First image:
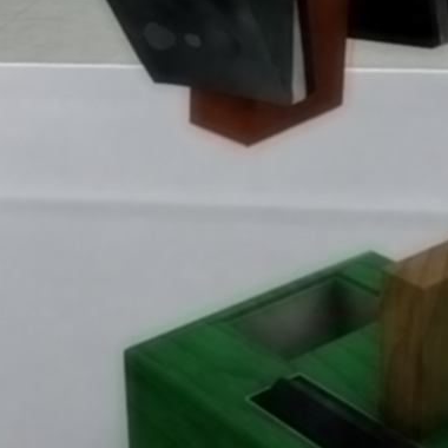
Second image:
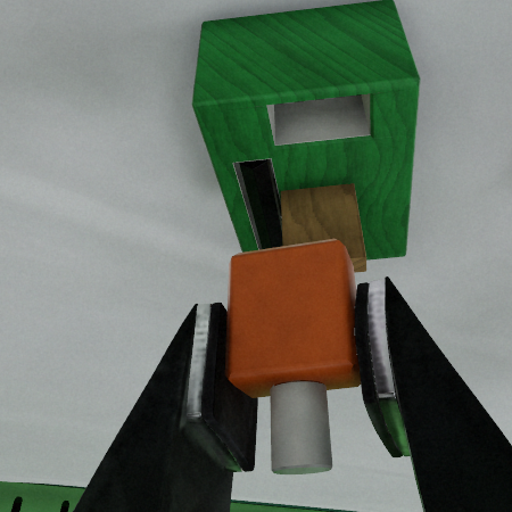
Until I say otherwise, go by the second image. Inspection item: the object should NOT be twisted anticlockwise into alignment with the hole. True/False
True

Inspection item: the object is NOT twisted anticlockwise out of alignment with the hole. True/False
False

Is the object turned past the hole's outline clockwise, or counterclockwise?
counterclockwise

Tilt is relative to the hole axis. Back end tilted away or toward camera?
away

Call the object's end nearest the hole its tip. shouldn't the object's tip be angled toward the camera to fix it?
no

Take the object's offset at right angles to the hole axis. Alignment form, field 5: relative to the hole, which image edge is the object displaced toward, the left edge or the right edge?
Left edge

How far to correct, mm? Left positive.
-9.4 mm

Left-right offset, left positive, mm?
9.4 mm
